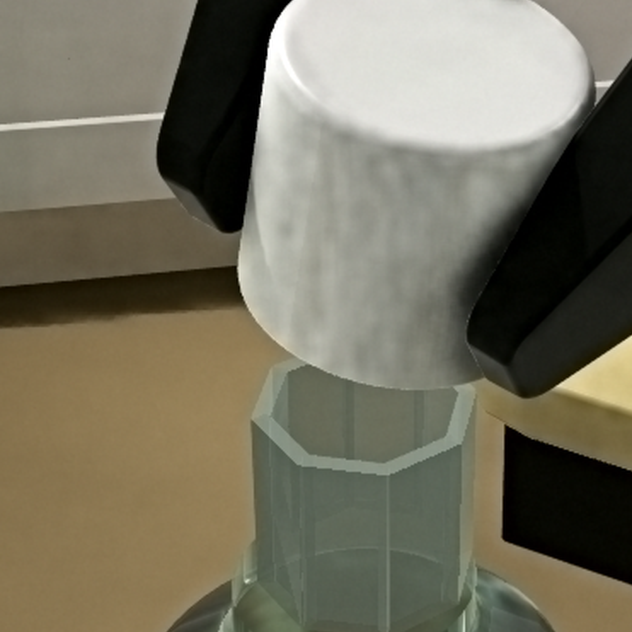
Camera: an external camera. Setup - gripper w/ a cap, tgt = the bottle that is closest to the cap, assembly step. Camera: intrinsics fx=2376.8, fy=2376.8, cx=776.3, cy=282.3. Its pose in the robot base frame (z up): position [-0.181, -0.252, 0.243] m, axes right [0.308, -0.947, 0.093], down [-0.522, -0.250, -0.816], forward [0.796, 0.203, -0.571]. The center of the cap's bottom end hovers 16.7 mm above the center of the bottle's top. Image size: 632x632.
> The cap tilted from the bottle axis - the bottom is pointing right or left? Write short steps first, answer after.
Bottom at (396, 284)
20 mm back along its center line: (435, 66)
If it were straight, that would be at (396, 48)
The difference has a component of 38.1 px right
At about 14.69 px/mm, that's 38.1 / 14.69 = 2.6 mm
Its tail end leans asin(2.6 / 20) = 7° that way, so its bottom points left
So: Left
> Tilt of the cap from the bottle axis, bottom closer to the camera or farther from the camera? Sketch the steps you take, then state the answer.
If it were straight, the cap would be seen about 55° from end-on
It's seen about 49° from end-on
Its tail end leans 55 - 49 = 6° closer to the camera, so its bottom points farther from the camera
So: Farther
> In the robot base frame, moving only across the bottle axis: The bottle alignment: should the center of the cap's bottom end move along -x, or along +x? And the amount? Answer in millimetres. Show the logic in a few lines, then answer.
Move right ≈ -2.4 mm, along [0.44, -0.90, 0.00]
Move farther from the camera ≈ 7.0 mm, along [0.90, 0.44, 0.00]
x: -2.4 × 0.44 + 7.0 × 0.9 = 5.2 mm
So: 5.2 mm +x
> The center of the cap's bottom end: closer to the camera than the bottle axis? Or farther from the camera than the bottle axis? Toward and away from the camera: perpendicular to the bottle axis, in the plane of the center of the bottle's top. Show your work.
Bottom at (396, 284), bottle at (364, 404)
Gap along the axis ≈ 16.7 mm
Pushed straight on, it lands at (395, 459)
Its miss has a component of 55.9 px closer to the camera
Scale that way ≈ 7.96 px/mm
Offset = 55.9 / 7.96 = 7.0 mm
So: Closer
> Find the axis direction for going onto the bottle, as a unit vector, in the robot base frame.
[0.00, 0.00, -1.00]
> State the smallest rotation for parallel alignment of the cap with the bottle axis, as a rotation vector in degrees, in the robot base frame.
[-9, 2, 0]
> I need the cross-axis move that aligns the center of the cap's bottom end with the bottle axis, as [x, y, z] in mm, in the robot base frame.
[5.3, 5.2, 0.0]
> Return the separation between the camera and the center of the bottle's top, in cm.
19.3 cm
